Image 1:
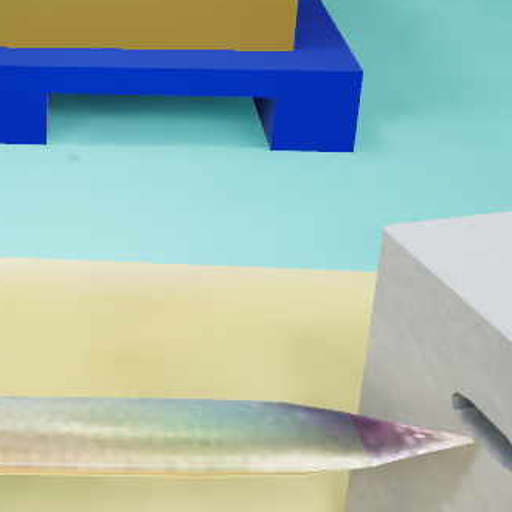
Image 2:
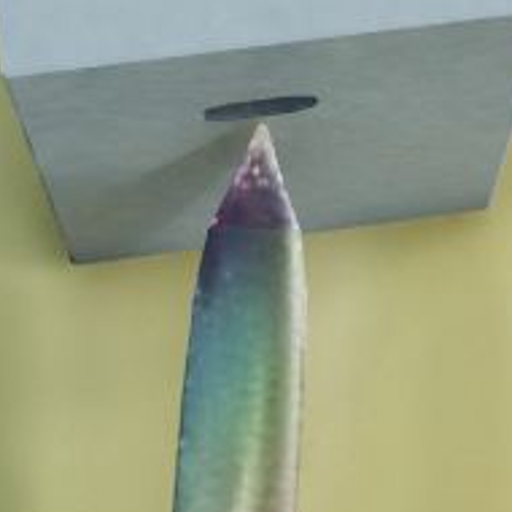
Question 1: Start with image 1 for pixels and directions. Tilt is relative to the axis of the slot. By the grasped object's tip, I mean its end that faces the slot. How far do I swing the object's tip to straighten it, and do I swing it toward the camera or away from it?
10°, away from the camera
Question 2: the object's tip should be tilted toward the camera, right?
no
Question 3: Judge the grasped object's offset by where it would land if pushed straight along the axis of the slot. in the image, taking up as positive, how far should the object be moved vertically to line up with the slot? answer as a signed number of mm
+0.8 mm
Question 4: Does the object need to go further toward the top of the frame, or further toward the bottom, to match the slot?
Further toward the top
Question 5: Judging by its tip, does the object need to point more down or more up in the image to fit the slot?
up
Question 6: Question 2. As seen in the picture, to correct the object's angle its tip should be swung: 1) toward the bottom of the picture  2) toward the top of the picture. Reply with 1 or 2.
2
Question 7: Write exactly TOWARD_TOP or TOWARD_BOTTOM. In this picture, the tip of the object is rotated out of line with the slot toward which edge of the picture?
TOWARD_BOTTOM
